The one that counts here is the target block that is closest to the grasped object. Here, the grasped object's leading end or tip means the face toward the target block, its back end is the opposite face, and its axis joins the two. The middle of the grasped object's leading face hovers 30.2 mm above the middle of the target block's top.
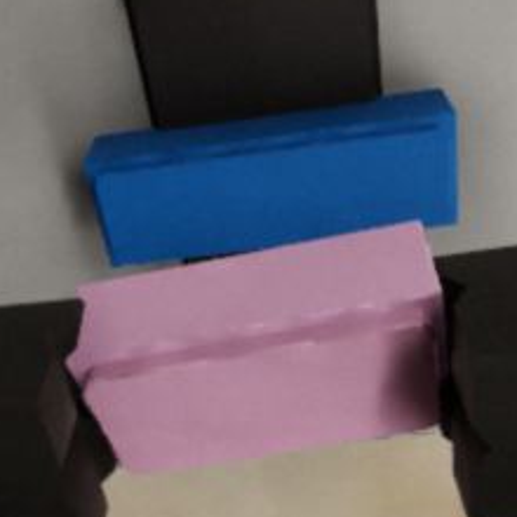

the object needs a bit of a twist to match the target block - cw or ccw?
cw
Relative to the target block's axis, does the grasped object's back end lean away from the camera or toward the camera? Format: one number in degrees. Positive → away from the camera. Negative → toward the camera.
+10
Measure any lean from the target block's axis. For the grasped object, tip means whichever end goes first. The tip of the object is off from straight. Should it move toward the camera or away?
away
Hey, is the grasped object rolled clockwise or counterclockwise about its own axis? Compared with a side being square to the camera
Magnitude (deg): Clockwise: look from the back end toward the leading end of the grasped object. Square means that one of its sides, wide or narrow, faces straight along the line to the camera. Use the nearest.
10 deg counterclockwise
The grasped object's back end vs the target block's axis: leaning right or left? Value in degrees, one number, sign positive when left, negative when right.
-1
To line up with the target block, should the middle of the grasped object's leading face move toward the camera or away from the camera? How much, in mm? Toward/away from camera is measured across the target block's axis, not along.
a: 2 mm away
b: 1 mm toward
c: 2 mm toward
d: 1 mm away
a
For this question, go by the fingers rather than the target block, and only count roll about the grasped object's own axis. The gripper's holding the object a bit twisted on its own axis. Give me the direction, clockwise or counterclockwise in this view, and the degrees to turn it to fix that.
Clockwise, 5°
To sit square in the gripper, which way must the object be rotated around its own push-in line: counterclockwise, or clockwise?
It must be rotated clockwise, by 5 degrees.
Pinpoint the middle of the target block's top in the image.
(274, 201)
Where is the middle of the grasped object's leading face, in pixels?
(262, 316)
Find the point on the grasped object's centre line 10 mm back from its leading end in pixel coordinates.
(266, 394)
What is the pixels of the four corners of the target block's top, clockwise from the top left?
(88, 174), (451, 125), (453, 226), (115, 269)
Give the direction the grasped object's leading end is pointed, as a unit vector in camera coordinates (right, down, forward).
[-0.04, -0.67, 0.74]
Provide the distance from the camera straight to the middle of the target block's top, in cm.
10.4 cm
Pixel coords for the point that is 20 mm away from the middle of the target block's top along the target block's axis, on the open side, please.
(277, 279)
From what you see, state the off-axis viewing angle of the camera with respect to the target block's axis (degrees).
25
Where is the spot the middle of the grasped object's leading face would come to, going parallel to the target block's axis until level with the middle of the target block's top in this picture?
(261, 187)
